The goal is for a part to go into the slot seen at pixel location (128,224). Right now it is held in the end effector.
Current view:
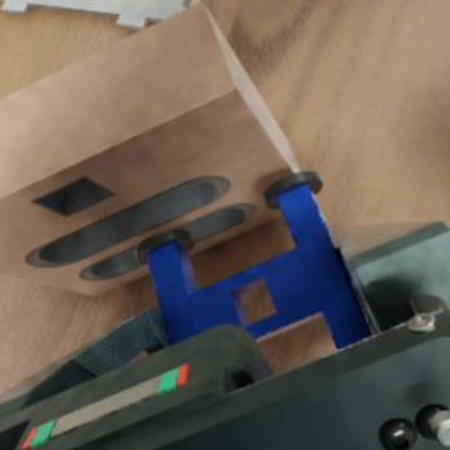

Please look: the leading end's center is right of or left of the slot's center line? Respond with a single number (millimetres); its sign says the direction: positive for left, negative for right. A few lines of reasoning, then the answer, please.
Leading end at x=226, y=214, slot at x=128, y=224
Gap along the axis ≈ 15.7 mm
Pushed straight in, it lands at x=214, y=177
Its miss has a component of 95.1 px right
Scale that way ≈ 2.6 px/mm
Offset = 95.1 / 2.6 = 36.6 mm
Final answer: -36.6
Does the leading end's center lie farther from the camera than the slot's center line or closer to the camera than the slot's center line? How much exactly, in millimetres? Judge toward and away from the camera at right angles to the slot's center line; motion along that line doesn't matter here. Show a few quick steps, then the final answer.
Leading end at x=226, y=214, slot at x=128, y=224
Gap along the axis ≈ 15.7 mm
Pushed straight in, it lands at x=214, y=177
Its miss has a component of 20.3 px closer to the camera
Scale that way ≈ 1.02 px/mm
Offset = 20.3 / 1.02 = 19.9 mm
Final answer: Closer, 19.9 mm
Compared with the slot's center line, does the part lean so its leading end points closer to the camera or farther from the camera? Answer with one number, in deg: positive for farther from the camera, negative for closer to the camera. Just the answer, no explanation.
-1
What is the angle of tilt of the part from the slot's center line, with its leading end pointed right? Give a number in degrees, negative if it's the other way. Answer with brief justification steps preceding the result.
Leading end at x=226, y=214
50 mm back along its center line: x=274, y=350
If it were straight, that would be at x=272, y=351
The difference has a component of 2.4 px right
At about 3.05 px/mm, that's 2.4 / 3.05 = 0.8 mm
Its back end leans asin(0.8 / 50) = 1° that way, so its leading end points left
Final answer: -1
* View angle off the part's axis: 71 degrees
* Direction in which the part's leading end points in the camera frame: [-0.33, -0.84, 0.43]
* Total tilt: 1 degree
